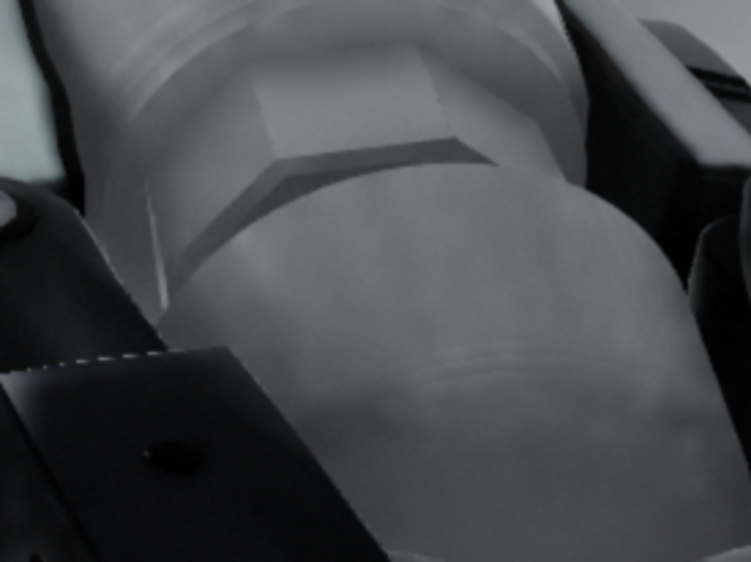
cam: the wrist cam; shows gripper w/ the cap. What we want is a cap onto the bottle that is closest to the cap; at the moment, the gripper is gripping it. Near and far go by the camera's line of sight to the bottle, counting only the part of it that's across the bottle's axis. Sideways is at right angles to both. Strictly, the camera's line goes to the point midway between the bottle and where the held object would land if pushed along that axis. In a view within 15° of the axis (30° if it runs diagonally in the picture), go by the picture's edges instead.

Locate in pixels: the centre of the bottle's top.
(377, 309)

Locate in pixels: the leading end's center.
(410, 393)

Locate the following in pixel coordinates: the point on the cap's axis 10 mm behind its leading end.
(459, 521)

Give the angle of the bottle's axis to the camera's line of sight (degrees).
43.4 degrees

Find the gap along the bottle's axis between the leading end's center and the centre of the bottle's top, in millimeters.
10.0 mm

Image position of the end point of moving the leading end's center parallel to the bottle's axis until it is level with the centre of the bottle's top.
(372, 281)

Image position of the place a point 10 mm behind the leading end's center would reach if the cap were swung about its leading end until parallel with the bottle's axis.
(455, 524)

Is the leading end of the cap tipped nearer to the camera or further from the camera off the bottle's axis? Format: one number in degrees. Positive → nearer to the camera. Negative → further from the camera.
-0.5

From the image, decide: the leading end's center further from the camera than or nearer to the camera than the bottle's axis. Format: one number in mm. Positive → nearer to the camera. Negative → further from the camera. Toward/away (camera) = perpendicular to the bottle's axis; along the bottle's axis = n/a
+2.4

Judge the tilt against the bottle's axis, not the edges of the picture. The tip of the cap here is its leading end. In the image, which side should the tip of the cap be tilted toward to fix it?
Right

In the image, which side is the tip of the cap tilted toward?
Left
